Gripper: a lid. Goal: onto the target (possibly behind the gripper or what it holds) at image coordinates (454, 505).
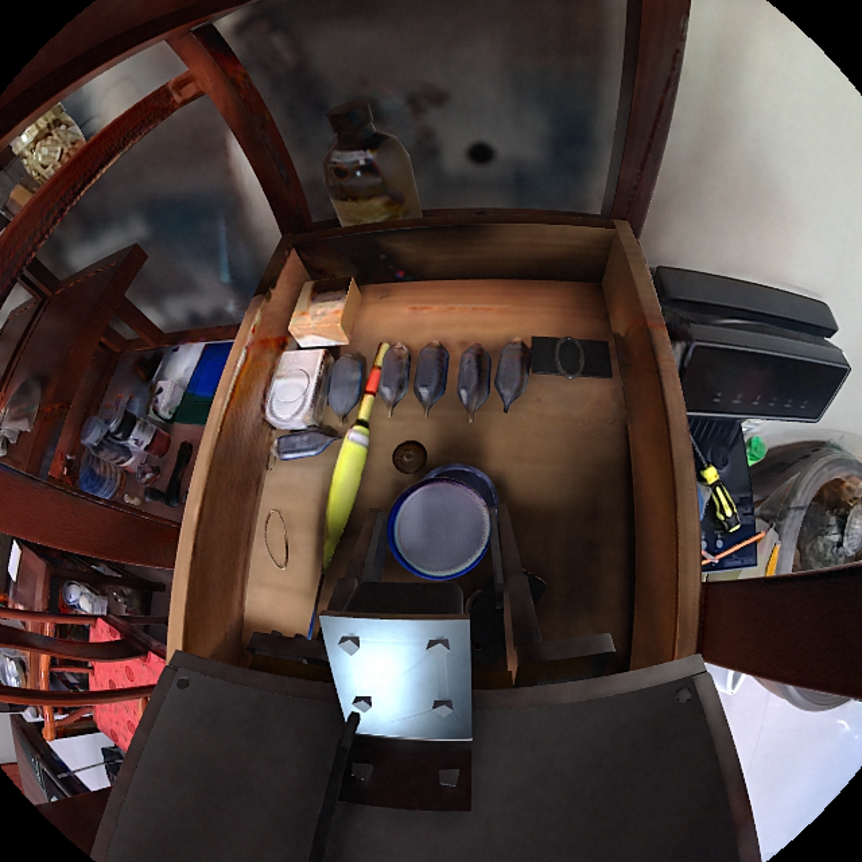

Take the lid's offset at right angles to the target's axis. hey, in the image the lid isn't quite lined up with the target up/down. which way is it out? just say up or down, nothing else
down

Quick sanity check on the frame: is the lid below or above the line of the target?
Below

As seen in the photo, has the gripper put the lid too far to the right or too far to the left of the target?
It has put it too far to the left.

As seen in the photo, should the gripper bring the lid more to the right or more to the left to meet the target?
It should bring it more to the right.

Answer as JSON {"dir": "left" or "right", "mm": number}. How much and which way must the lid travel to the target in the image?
{"dir": "right", "mm": 5.5}
